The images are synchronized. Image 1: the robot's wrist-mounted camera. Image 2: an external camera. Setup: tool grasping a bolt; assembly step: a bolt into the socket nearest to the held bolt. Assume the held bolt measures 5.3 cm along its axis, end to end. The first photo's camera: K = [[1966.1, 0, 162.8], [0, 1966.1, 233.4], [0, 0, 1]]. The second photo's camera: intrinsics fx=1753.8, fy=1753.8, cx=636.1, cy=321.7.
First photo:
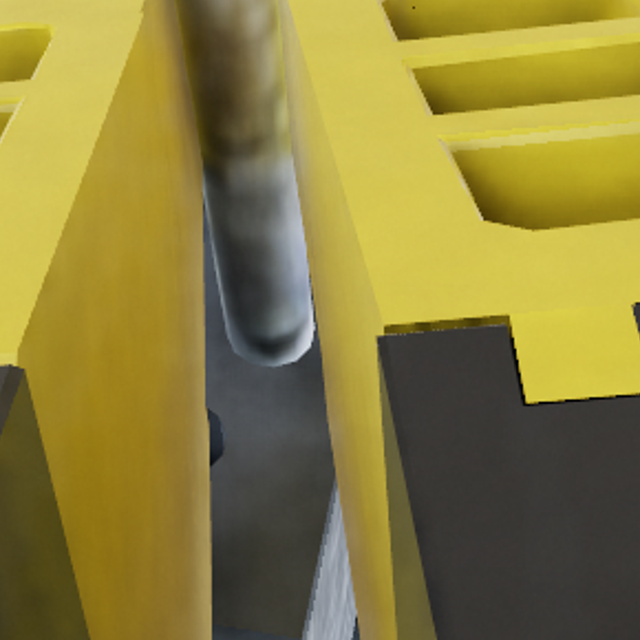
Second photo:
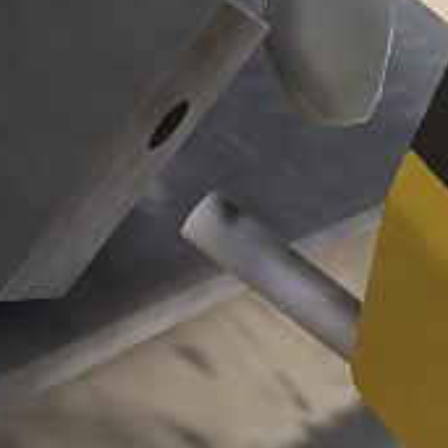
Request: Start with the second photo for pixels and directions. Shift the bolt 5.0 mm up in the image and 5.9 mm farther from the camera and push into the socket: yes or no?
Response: Yes. It's already straight, so go ahead.
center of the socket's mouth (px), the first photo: (180, 438)
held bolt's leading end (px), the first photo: (270, 331)
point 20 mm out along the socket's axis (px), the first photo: (151, 283)
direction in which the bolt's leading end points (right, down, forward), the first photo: [0.12, 0.59, 0.80]
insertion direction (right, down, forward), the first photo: [0.10, 0.59, 0.80]
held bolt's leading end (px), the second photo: (199, 212)
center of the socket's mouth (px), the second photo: (168, 125)
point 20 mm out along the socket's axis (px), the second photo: (321, 244)
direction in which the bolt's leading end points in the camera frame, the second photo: [-0.79, -0.61, -0.04]
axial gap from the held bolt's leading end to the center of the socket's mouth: 9.4 mm
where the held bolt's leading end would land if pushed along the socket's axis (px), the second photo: (125, 154)
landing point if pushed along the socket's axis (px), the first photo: (277, 401)
